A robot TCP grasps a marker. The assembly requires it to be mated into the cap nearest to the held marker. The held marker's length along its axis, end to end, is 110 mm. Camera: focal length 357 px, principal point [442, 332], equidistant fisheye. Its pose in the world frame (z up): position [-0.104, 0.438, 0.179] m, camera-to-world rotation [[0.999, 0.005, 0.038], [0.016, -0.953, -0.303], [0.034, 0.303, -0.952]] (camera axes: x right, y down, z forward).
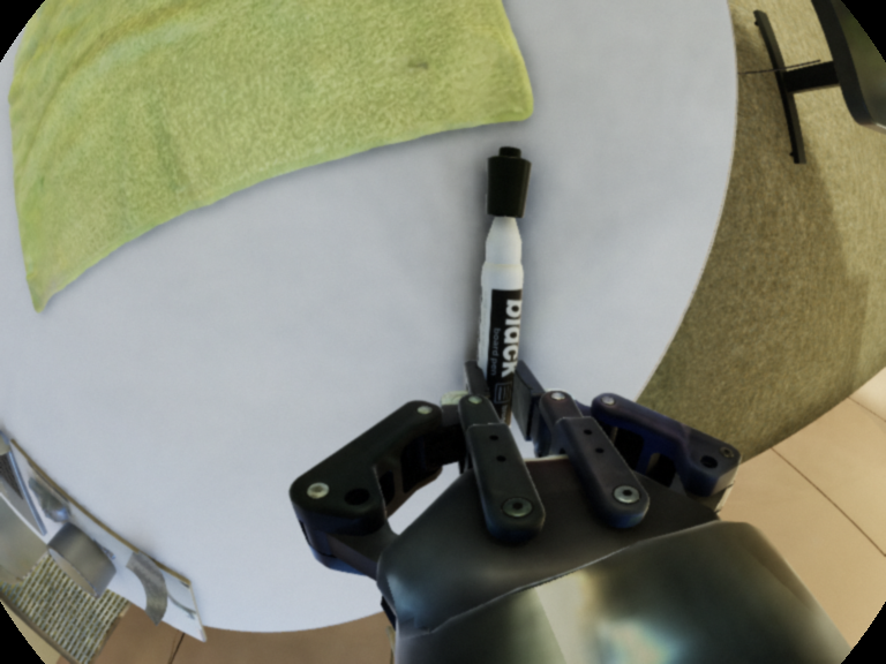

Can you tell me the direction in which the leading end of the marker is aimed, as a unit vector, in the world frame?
[0.00, 1.00, -0.01]
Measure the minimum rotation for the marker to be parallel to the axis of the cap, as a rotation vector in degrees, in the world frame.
[0, 0, -3]
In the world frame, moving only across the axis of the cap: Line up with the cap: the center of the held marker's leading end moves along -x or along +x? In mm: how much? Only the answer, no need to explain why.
0.1 mm -x
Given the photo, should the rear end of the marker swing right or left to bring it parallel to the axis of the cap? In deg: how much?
3 deg left
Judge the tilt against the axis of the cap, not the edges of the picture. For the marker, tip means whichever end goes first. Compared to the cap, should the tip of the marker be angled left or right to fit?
Right.
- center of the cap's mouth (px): [504, 215]
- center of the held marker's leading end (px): [504, 217]
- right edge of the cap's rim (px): [522, 217]
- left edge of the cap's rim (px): [486, 213]
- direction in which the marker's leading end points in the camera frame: [0.02, -0.95, -0.30]
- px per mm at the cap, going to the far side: 0.1
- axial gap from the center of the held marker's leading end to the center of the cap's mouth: 0.8 mm
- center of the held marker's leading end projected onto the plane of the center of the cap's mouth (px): [505, 215]
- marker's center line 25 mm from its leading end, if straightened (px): [498, 277]
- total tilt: 3 deg
